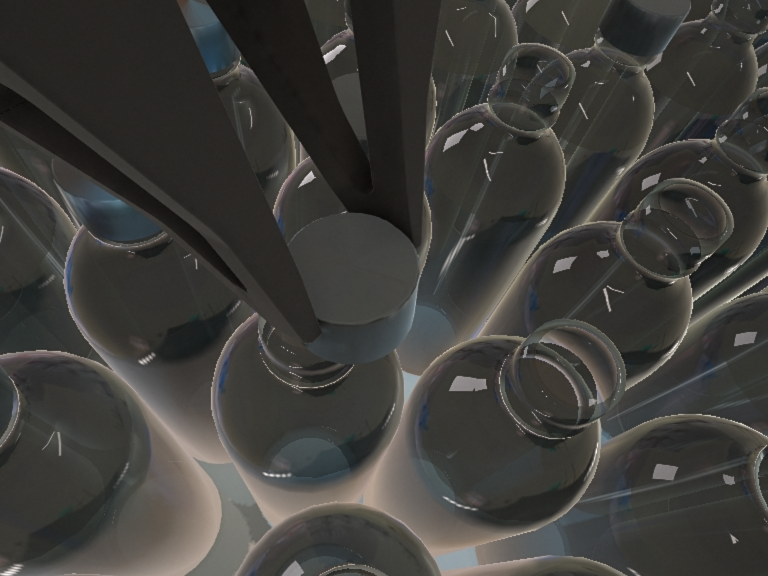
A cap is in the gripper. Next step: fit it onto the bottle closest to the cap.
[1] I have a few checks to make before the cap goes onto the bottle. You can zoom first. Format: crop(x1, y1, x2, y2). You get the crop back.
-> crop(180, 150, 540, 510)
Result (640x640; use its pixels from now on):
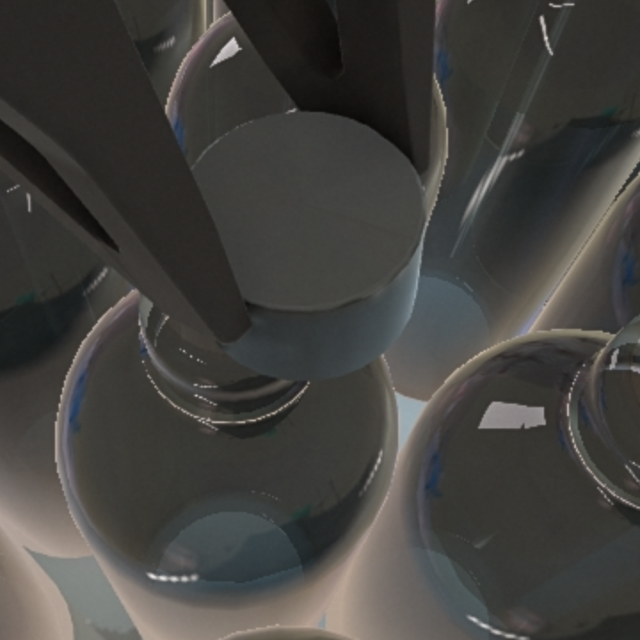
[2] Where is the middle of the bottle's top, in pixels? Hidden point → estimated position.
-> (233, 283)
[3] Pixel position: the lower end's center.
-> (306, 280)
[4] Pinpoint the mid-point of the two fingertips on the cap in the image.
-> (304, 244)
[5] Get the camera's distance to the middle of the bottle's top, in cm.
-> 12.6 cm
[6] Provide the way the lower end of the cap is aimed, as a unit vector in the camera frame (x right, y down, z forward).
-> [-0.02, 0.55, 0.84]
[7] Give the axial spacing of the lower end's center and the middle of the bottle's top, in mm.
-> 5
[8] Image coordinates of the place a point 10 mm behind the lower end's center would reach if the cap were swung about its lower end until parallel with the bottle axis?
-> (312, 241)
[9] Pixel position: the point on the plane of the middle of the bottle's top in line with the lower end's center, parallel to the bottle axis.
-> (303, 298)
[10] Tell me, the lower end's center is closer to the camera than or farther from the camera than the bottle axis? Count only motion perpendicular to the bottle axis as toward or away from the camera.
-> closer
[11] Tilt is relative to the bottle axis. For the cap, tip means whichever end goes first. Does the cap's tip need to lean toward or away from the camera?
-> It needs to lean away from the camera.
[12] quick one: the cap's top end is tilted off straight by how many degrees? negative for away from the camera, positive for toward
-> -4°
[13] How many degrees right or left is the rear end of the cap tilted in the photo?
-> 6° left.
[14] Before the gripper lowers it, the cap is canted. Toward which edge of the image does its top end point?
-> Left
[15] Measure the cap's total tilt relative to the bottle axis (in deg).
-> 7
